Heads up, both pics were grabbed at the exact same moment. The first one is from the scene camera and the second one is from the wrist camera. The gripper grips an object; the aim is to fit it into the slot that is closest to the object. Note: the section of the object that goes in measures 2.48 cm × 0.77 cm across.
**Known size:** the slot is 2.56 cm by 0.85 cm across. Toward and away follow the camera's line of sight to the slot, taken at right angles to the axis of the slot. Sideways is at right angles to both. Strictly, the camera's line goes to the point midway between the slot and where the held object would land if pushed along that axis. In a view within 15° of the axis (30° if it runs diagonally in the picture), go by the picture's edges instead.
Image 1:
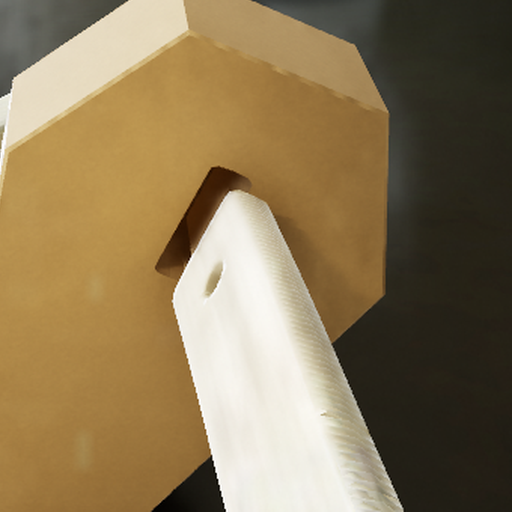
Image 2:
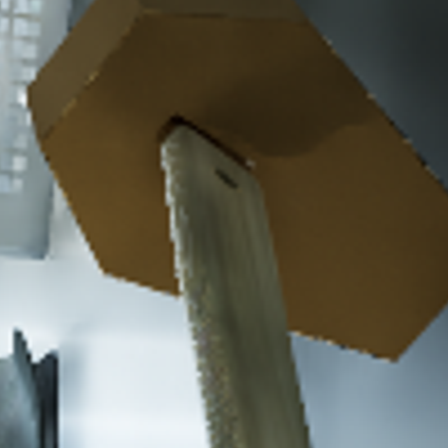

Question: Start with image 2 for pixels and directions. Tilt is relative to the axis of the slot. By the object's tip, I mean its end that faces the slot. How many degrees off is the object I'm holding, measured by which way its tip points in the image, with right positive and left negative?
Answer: 8°
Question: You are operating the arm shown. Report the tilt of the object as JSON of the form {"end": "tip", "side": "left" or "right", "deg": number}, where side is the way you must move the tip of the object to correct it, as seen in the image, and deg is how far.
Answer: {"end": "tip", "side": "left", "deg": 8}
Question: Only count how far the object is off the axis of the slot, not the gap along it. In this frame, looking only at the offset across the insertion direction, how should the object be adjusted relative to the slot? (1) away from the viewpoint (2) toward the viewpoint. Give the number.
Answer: 1
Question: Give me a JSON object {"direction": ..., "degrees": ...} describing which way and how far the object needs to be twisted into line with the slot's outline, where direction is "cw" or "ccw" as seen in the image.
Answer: {"direction": "ccw", "degrees": 2}
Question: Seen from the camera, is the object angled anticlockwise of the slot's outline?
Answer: No
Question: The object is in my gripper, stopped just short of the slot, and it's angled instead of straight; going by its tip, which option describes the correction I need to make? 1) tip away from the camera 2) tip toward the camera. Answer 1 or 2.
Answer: 2
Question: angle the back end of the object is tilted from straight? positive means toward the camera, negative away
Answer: +8°
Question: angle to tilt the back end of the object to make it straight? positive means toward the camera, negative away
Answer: -8°
